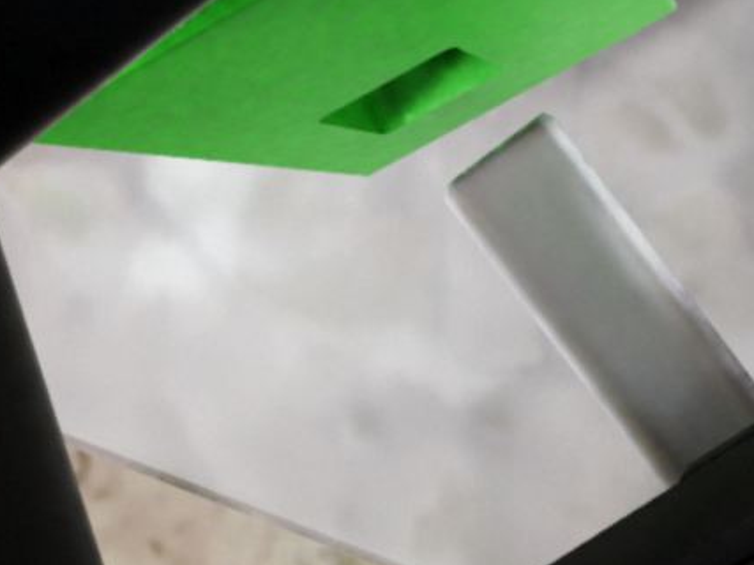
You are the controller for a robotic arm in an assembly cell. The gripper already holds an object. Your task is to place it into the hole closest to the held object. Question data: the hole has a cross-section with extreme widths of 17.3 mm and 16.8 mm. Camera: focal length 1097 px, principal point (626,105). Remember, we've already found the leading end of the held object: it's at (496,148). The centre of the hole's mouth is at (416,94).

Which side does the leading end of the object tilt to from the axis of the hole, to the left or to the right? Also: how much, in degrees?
12° left

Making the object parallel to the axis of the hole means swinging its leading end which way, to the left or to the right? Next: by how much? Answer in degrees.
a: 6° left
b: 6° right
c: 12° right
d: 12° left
c

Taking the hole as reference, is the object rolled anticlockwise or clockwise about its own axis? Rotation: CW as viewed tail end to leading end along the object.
Clockwise

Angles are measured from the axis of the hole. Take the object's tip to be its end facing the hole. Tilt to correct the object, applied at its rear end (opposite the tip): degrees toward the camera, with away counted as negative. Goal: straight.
14°
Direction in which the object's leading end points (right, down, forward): [-0.60, -0.80, -0.07]
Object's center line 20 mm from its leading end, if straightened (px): (571,308)
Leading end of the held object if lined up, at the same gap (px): (447,161)

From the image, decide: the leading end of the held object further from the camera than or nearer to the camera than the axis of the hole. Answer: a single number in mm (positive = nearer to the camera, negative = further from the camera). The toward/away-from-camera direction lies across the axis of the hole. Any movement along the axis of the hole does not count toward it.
-5
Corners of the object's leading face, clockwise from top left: (448,181), (547,107), (549,111), (438,194)

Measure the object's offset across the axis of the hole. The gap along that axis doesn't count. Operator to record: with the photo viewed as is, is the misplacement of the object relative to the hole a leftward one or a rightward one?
Rightward

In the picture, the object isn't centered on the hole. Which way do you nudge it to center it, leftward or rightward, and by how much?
Leftward, 6 mm
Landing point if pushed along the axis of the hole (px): (466,84)

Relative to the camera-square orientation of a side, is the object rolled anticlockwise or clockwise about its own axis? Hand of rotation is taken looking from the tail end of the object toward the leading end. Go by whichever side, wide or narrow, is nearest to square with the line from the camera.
Anticlockwise
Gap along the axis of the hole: 8 mm
